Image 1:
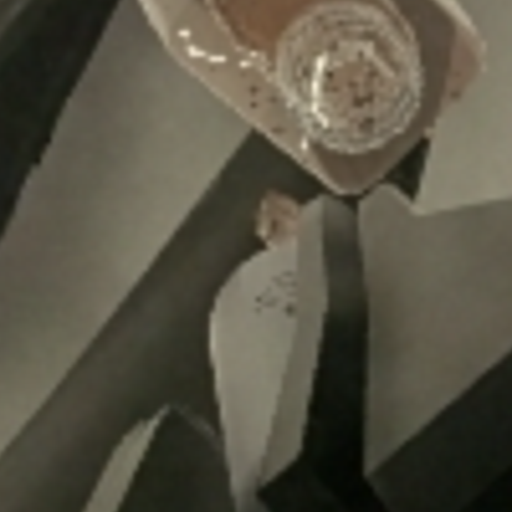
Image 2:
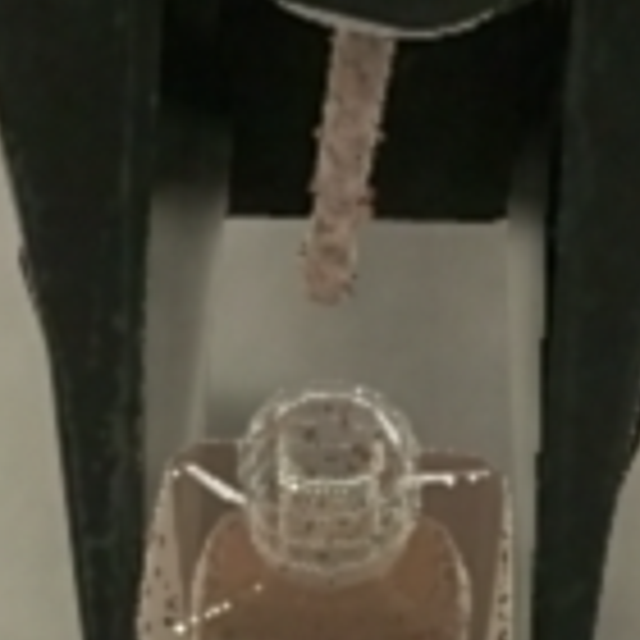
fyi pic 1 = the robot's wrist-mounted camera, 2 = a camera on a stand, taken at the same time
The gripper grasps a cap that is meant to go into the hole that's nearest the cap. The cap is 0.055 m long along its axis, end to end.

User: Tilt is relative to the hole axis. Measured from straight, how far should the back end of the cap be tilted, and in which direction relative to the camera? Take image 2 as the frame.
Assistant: 3°, toward the camera

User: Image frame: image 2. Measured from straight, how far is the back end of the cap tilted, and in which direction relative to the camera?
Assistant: 3°, away from the camera

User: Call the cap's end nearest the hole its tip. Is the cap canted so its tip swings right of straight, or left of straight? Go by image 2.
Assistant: Left

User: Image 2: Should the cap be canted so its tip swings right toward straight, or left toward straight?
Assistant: Right

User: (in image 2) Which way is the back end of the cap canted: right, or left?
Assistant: It's canted right.

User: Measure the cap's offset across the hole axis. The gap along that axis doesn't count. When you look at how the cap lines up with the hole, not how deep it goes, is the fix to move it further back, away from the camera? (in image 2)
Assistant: No
